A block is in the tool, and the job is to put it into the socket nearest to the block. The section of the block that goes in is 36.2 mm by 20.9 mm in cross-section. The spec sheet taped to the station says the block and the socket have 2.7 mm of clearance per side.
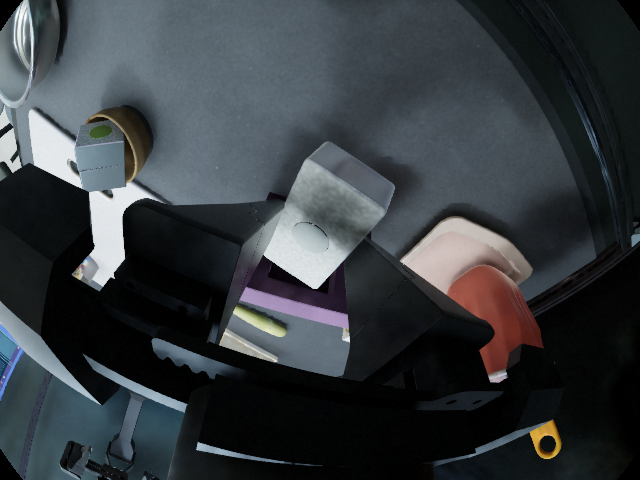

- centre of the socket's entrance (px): (304, 269)
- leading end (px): (296, 260)
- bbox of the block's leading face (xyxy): [262, 232, 329, 290]
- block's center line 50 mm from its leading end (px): (333, 205)
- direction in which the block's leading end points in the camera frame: [-0.39, 0.55, 0.74]
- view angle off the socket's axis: 37 degrees
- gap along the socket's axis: 0.0121 m
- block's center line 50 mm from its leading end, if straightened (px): (321, 195)
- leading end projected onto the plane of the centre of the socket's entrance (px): (292, 272)
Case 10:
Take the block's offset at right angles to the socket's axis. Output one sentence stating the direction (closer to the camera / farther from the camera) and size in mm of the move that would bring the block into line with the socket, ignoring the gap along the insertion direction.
Move it 5.2 mm farther from the camera.
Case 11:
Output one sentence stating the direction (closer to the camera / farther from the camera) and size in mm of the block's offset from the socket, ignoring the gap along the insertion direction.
The block is 5.2 mm closer to the camera.
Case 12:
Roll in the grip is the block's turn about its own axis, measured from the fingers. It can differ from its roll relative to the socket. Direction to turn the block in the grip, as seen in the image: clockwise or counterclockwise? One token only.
counterclockwise
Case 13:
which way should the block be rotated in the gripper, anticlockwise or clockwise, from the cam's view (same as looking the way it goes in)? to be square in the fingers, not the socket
anticlockwise
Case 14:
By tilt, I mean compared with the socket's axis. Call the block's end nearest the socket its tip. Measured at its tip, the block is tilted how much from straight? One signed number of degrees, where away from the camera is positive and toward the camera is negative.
+3°
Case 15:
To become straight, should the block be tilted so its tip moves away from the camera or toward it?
It should be tilted so its tip moves toward the camera.
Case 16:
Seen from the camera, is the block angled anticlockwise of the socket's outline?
No
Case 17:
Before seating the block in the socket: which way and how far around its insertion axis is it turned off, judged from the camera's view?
clockwise 16°
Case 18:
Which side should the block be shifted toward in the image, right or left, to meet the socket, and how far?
Right, 6.0 mm
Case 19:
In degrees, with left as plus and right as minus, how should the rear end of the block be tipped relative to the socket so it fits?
+8°
